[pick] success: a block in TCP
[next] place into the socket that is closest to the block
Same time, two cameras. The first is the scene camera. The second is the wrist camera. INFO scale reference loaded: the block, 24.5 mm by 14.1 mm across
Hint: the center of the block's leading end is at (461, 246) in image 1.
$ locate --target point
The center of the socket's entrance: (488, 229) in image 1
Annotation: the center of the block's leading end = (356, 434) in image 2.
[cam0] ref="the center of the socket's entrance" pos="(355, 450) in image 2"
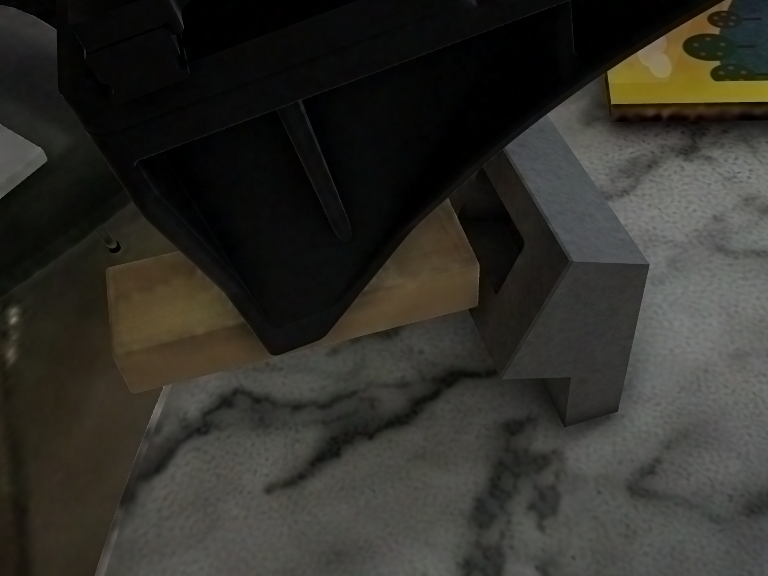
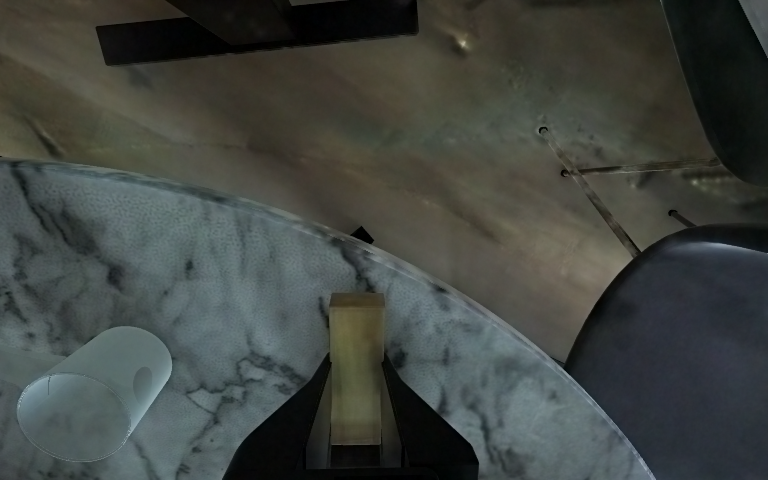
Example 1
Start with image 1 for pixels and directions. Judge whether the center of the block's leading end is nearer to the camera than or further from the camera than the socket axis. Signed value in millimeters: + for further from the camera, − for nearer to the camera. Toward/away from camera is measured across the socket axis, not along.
4
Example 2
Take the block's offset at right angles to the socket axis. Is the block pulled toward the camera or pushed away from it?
pushed
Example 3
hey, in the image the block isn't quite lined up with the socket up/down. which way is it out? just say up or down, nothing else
down
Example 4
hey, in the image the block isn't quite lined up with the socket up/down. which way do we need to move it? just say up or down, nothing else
up
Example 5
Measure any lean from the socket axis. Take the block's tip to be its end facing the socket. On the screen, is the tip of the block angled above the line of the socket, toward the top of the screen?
Yes
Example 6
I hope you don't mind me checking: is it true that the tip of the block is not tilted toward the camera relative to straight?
No
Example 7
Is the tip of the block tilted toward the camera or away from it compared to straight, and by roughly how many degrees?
Toward the camera, 15.1°
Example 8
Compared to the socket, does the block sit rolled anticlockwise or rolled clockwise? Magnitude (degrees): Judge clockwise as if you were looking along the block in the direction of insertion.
1.3° clockwise
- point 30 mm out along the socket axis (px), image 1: (361, 222)
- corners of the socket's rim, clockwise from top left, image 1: (481, 164), (525, 243), (496, 296), (456, 217)
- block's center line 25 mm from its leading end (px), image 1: (351, 273)
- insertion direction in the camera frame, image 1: [0.92, 0.02, 0.40]
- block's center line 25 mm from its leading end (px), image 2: (356, 393)
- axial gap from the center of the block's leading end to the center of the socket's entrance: 4 mm
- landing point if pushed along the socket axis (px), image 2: (356, 438)
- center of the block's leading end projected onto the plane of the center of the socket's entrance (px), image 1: (477, 247)
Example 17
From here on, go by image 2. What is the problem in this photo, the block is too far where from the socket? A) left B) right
B
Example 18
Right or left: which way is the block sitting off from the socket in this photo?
right
